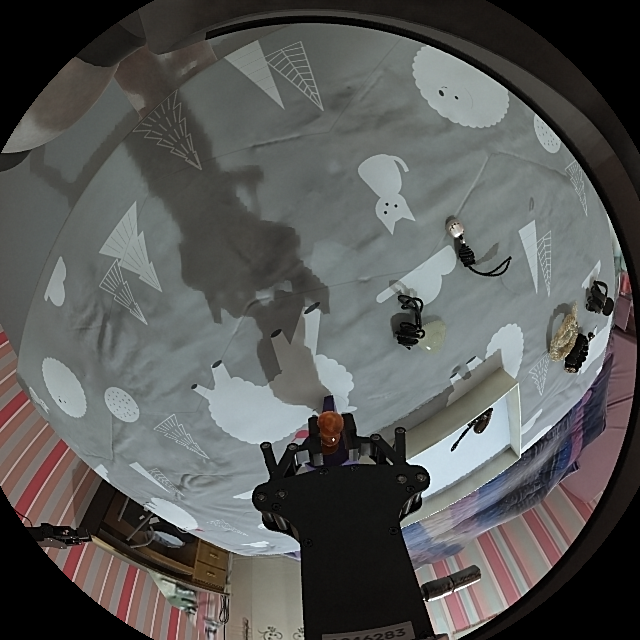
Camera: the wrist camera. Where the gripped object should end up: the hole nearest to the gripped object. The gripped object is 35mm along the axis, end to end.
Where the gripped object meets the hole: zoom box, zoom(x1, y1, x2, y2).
zoom(280, 380, 380, 480)
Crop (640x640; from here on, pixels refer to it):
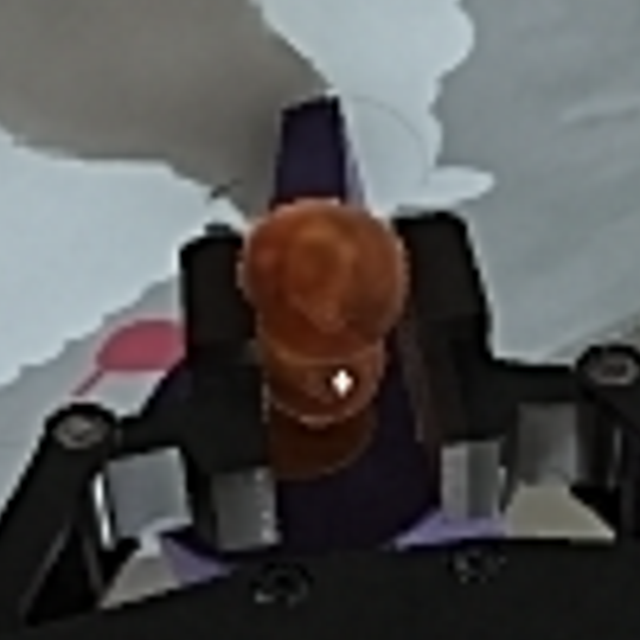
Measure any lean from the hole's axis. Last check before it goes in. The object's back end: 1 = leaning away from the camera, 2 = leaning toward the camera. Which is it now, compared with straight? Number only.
2
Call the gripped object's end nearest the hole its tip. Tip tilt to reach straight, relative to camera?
8° toward the camera.
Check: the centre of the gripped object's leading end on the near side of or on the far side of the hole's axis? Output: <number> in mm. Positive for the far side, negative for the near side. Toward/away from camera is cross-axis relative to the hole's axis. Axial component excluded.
-2.2
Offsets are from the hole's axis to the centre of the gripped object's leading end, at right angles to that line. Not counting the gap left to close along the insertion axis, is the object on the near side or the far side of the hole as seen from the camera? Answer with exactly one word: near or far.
near
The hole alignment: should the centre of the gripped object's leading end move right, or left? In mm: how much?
2.1 mm left
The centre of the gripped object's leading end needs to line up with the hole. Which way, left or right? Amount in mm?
2.1 mm left
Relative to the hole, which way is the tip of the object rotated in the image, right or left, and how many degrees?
Left, 10 degrees
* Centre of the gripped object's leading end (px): (317, 414)
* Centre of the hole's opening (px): (302, 427)
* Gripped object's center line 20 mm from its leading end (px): (320, 317)
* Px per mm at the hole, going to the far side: 6.2
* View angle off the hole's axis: 40°
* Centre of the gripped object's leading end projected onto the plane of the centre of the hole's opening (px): (324, 434)
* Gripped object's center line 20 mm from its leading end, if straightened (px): (282, 306)
